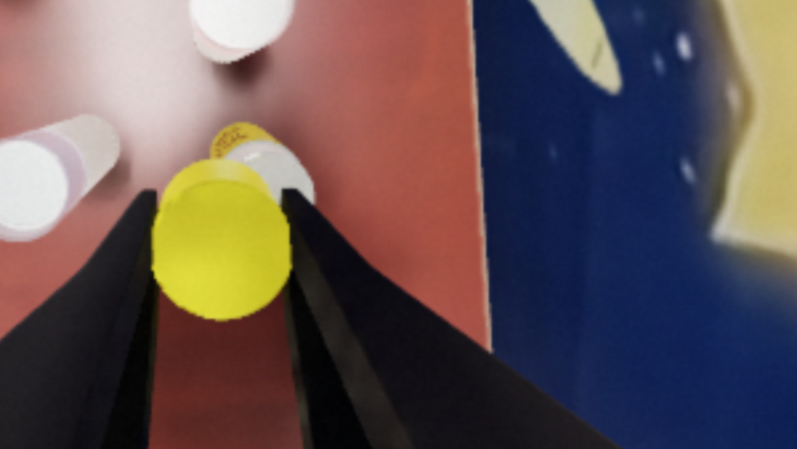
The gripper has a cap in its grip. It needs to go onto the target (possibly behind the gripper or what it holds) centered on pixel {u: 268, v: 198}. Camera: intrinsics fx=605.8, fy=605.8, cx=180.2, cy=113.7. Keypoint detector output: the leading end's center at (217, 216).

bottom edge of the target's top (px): (267, 244)
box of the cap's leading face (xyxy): [159, 158, 276, 273]
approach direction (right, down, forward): [0.03, -0.06, 1.00]
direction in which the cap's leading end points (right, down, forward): [0.04, -0.08, 1.00]

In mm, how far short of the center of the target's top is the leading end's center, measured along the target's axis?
Hard to tell from nearly end-on: probably 8 to 24 mm. A look from the side would settle it.
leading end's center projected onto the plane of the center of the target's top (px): (215, 200)
